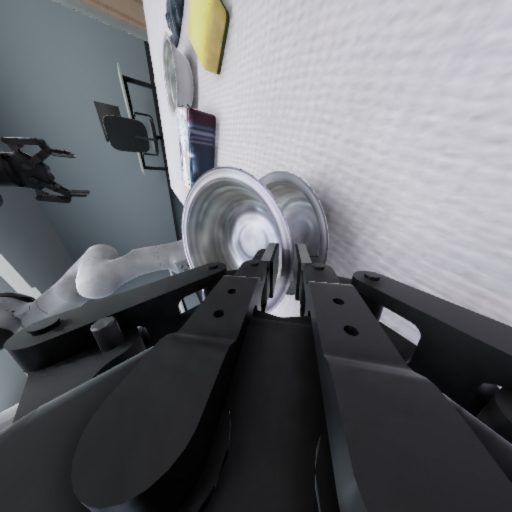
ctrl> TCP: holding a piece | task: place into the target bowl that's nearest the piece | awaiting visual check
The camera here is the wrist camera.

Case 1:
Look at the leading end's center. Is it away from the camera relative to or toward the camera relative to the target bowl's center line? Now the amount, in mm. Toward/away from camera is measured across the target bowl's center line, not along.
Away, 11.9 mm
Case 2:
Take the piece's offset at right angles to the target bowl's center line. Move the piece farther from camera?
No
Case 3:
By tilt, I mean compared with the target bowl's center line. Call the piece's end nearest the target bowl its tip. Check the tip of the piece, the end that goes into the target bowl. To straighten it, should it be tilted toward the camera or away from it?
Toward the camera
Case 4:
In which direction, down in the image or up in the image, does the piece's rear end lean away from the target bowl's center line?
Down
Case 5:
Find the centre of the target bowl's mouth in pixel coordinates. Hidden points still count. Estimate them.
x=273, y=237
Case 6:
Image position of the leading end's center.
x=253, y=241
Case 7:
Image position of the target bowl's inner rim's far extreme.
x=247, y=242
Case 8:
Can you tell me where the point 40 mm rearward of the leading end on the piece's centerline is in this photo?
x=227, y=249
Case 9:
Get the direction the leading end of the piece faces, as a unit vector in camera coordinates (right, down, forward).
[0.59, -0.24, 0.77]
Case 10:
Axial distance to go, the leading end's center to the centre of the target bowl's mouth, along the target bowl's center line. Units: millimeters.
19.9 mm
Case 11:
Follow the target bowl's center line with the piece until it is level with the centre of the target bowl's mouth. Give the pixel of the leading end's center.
x=267, y=239
